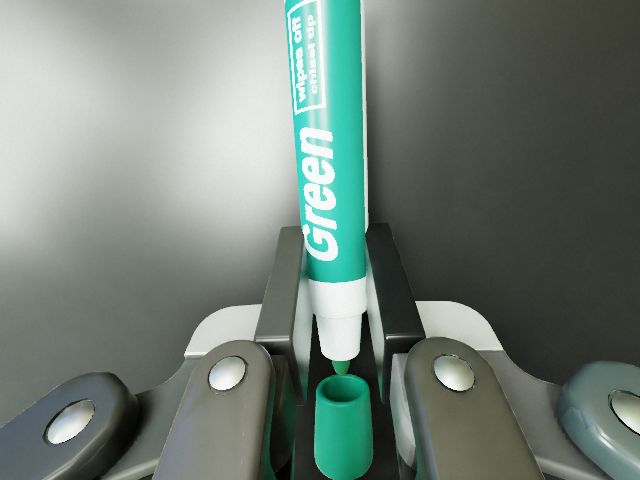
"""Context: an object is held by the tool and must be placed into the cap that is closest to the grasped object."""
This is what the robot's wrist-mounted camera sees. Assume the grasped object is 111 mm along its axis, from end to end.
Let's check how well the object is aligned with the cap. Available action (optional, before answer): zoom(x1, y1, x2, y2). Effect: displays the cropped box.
zoom(250, 200, 500, 450)
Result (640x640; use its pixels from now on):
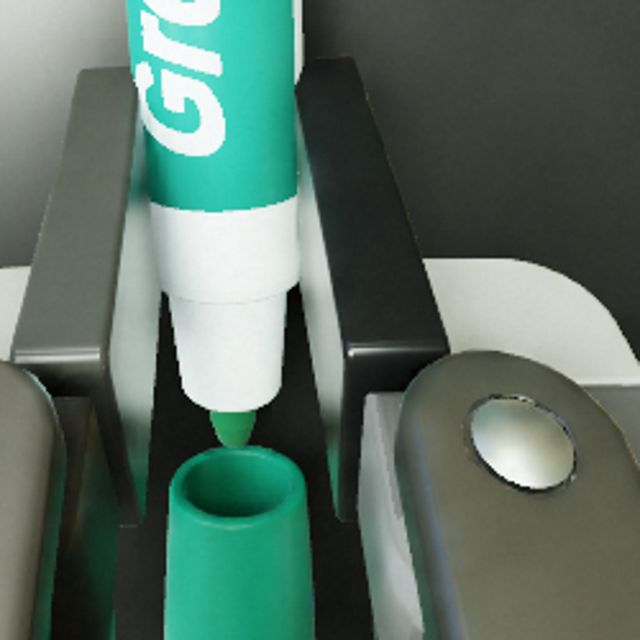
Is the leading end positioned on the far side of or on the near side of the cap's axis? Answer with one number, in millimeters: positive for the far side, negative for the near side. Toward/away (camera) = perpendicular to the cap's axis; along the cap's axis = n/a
-3.0
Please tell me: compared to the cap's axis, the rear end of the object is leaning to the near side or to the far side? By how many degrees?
5 degrees to the near side
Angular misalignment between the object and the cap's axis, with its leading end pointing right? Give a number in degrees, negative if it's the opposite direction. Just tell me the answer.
-1
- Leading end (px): (234, 440)
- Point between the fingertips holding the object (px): (220, 134)
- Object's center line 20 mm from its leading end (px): (226, 277)
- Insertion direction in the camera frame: [0.08, 0.99, 0.10]
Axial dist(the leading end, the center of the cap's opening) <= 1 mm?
No
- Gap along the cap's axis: 7.0 mm
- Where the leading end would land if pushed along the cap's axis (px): (238, 498)
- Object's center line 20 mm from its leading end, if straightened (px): (221, 271)
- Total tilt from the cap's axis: 5 degrees
